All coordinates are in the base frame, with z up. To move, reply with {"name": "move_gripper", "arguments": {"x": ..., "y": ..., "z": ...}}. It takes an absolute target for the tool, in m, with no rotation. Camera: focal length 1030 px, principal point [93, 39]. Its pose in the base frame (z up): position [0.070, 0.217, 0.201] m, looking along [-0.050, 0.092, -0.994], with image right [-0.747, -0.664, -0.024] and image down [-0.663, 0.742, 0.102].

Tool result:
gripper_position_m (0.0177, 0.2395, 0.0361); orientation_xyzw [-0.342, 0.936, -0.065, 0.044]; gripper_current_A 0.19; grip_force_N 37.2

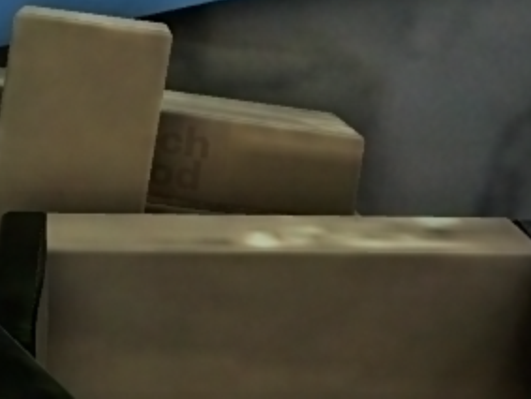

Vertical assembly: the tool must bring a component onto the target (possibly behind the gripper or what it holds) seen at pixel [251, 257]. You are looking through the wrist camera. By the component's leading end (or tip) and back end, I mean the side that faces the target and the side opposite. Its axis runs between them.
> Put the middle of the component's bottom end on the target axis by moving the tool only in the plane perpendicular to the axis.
{"name": "move_gripper", "arguments": {"x": 0.0174, "y": 0.2394, "z": 0.0361}}
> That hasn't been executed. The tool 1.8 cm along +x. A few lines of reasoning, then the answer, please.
Now at (0.0177, 0.2395, 0.0361)
Move by (0.0180, 0.0000, 0.0000)
x: 0.0177 + 0.0180 = 0.0357
y: 0.2395 + 0.0000 = 0.2395
z: 0.0361 + 0.0000 = 0.0361
=> {"name": "move_gripper", "arguments": {"x": 0.0357, "y": 0.2395, "z": 0.0361}}
